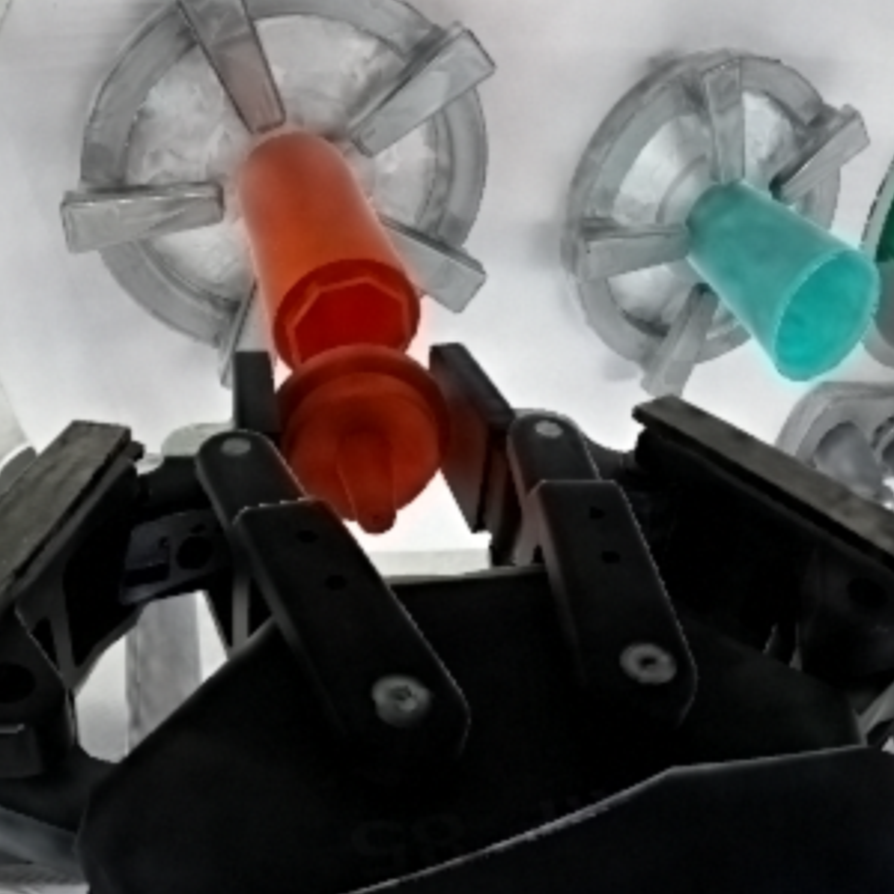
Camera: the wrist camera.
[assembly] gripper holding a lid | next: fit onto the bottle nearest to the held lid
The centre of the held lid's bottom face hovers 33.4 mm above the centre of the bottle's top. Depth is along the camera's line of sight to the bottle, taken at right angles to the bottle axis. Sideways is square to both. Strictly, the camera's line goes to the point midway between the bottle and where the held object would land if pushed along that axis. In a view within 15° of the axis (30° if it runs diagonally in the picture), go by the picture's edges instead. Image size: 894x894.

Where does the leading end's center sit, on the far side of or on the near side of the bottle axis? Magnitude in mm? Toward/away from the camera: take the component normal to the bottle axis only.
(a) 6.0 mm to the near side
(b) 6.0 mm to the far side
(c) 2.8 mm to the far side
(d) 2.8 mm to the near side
d

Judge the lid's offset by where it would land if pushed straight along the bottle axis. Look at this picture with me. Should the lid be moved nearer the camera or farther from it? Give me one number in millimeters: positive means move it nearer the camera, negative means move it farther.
-2.8 mm

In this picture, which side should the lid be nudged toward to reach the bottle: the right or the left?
It should be nudged toward the right.

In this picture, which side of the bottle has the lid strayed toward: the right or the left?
It has strayed toward the left.

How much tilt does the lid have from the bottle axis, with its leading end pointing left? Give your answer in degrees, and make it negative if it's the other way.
0

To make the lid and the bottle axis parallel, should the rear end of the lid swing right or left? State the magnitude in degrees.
0°

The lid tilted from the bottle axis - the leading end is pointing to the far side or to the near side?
far side

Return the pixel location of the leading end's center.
x=356, y=427

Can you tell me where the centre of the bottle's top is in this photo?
x=351, y=333

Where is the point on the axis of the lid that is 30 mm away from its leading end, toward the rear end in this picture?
x=383, y=513

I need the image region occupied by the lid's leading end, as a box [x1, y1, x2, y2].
[264, 342, 444, 505]

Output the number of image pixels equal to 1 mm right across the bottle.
4.4

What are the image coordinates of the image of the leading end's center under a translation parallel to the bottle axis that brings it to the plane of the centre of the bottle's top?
x=323, y=333

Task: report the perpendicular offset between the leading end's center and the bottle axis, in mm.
6.5 mm
